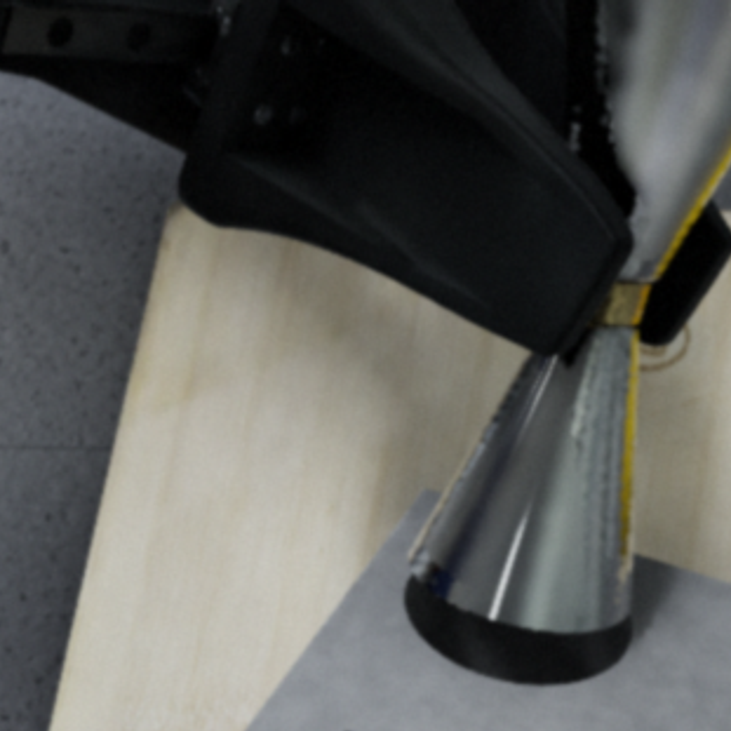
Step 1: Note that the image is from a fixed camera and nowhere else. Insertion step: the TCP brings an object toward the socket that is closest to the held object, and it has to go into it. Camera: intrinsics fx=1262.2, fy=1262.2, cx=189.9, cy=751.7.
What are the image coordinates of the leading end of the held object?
(518, 579)
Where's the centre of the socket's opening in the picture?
(517, 609)
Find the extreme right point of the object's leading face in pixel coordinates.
(630, 607)
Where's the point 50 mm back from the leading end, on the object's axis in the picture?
(600, 305)
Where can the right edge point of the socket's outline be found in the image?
(632, 636)
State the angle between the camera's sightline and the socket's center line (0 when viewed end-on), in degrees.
53 deg
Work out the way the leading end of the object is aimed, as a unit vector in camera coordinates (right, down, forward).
[-0.13, 0.83, 0.55]
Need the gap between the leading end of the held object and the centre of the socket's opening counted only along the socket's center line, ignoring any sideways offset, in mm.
5.8 mm
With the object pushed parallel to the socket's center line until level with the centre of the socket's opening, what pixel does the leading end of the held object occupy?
(511, 603)
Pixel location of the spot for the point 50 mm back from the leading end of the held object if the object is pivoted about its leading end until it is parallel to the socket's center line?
(587, 325)
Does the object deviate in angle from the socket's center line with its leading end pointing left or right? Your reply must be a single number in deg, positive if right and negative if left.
-1
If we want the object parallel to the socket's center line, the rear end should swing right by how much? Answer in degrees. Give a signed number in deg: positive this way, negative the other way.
-1
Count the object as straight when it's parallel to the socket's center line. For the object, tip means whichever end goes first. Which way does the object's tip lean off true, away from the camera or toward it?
Toward
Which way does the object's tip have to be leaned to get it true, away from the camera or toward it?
Away
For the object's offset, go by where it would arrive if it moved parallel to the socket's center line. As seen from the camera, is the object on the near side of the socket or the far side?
far
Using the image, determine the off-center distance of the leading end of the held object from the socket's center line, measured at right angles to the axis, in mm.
1.9 mm
